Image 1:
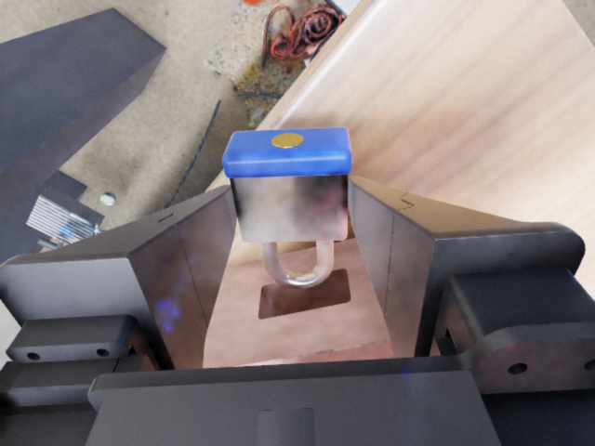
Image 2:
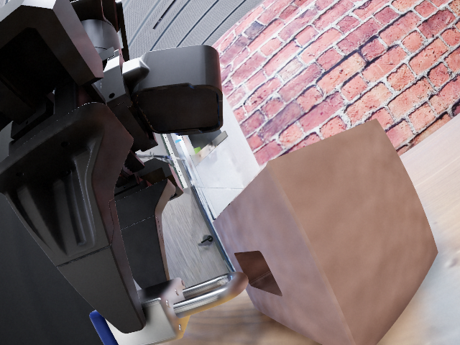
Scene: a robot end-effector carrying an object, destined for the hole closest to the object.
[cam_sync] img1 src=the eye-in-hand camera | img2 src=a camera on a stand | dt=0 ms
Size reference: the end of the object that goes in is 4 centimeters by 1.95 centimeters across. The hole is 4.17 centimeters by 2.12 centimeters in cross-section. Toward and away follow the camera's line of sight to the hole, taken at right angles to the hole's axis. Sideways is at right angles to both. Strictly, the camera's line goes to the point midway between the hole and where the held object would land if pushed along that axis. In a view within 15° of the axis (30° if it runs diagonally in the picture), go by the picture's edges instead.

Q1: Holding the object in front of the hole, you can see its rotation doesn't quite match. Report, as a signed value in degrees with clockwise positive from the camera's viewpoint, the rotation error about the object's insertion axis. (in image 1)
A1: +2.7 degrees
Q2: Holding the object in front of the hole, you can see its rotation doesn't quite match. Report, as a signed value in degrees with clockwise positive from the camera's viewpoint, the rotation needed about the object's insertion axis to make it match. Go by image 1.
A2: -2.7 degrees
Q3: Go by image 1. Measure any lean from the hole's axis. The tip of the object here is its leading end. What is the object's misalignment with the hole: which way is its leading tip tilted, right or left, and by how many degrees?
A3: Left, 11.6 degrees
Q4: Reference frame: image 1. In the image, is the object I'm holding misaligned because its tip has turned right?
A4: No
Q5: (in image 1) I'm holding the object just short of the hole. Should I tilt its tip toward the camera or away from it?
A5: Toward the camera.
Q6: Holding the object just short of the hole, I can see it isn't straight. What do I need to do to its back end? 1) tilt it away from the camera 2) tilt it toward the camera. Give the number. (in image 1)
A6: 1
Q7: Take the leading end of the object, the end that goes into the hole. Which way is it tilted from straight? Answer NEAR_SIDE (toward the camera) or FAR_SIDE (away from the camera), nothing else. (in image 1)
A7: FAR_SIDE
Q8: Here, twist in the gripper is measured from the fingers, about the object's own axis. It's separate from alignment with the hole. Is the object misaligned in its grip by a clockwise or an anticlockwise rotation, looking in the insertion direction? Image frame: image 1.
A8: Clockwise
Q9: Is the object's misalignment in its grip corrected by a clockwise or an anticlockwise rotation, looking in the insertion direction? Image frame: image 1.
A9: Anticlockwise
